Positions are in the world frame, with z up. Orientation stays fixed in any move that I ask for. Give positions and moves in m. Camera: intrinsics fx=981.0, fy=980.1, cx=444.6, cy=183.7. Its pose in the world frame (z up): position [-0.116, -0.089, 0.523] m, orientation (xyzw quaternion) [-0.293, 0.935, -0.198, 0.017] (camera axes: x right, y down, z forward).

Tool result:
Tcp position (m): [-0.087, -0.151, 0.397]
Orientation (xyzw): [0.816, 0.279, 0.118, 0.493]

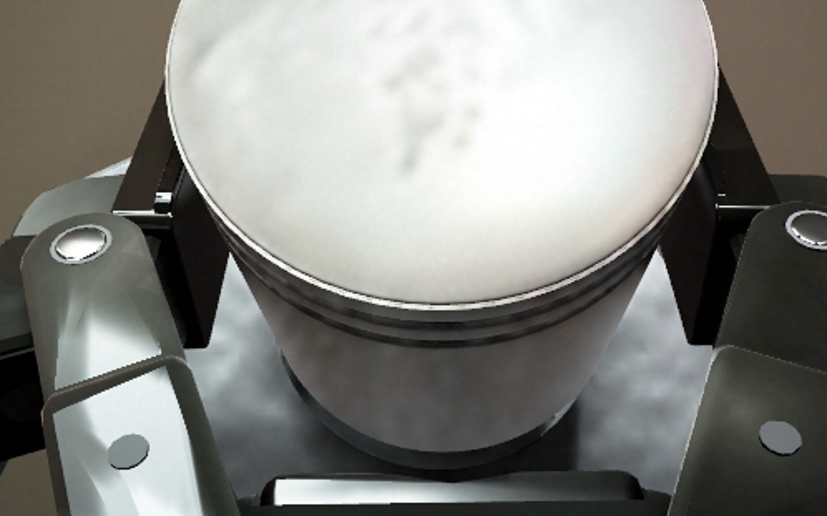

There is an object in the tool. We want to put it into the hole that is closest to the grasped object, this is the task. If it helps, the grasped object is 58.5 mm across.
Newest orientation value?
[0.816, 0.279, 0.118, 0.493]
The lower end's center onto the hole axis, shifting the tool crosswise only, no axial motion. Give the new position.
[-0.087, -0.151, 0.397]
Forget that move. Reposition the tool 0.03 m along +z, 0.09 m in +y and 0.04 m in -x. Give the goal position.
[-0.127, -0.061, 0.427]
